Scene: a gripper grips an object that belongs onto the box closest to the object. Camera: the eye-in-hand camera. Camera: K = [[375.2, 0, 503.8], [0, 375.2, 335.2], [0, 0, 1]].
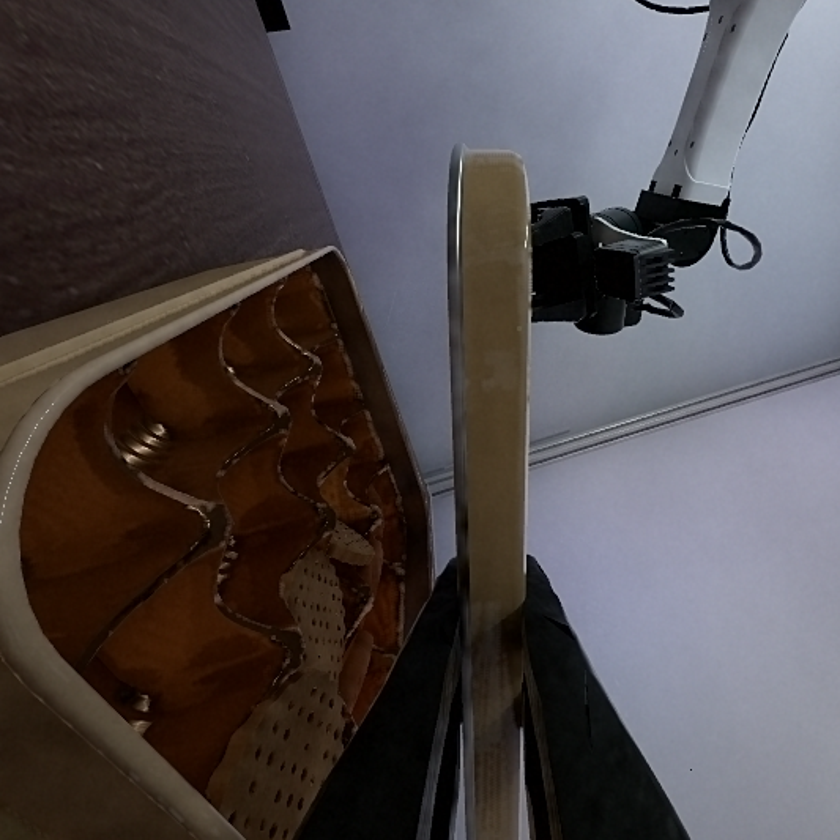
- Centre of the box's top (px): (376, 504)
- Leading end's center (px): (475, 429)
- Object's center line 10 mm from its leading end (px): (499, 428)
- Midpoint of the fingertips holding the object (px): (491, 575)
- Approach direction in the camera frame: [-0.96, 0.24, -0.14]
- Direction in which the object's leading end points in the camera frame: [-1.00, 0.01, -0.04]
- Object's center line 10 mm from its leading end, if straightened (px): (498, 422)
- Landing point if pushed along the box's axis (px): (372, 458)
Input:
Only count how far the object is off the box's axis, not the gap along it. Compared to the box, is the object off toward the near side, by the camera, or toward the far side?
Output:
Toward the far side, 5.9 mm.
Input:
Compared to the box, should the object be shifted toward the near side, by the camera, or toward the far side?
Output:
Toward the near side, 5.9 mm.
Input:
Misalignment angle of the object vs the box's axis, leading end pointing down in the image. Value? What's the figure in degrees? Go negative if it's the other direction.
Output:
-15
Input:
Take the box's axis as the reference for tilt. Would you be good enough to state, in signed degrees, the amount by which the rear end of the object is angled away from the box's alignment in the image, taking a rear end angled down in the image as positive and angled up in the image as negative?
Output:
+15°
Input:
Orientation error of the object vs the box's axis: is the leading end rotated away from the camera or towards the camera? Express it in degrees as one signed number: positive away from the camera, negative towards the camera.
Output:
1
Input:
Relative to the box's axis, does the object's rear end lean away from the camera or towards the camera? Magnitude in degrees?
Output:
1° towards
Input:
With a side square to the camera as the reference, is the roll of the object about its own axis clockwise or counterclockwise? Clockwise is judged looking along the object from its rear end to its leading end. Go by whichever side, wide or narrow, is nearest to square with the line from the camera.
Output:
Counterclockwise
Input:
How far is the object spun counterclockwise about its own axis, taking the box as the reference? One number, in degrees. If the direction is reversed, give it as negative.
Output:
-7
